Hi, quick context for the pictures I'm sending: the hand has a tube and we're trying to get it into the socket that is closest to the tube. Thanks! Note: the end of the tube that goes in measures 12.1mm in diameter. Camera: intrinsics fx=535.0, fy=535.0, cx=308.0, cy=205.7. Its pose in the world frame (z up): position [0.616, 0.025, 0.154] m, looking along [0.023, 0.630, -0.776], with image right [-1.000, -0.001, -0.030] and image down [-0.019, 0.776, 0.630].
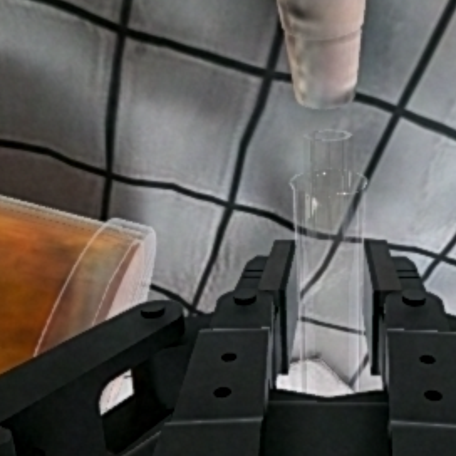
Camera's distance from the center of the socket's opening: 13.5 cm

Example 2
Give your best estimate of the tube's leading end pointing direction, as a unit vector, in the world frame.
[0.04, -0.95, -0.31]
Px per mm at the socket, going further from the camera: 1.8
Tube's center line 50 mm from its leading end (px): [330, 302]
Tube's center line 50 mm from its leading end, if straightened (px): [333, 272]

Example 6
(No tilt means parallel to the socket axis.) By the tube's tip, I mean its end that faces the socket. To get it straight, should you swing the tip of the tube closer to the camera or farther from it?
closer
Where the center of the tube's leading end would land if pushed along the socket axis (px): [326, 95]

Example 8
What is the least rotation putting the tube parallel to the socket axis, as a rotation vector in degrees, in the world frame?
[-17, -1, 1]
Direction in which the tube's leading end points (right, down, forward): [-0.03, -0.93, -0.36]

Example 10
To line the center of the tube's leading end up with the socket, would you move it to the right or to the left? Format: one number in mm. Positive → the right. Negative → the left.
-0.2
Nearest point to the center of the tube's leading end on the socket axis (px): [327, 135]

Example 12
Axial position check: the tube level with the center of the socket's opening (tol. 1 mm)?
No
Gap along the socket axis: 11.3 mm

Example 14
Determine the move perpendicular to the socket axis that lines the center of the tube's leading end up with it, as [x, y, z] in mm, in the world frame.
[0.2, 0.0, 0.1]

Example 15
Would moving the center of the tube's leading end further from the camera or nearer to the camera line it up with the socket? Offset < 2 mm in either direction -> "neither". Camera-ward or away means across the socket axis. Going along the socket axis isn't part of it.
neither
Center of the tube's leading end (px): [327, 135]

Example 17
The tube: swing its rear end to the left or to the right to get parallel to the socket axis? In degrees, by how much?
Right, 1°
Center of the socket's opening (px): [325, 95]
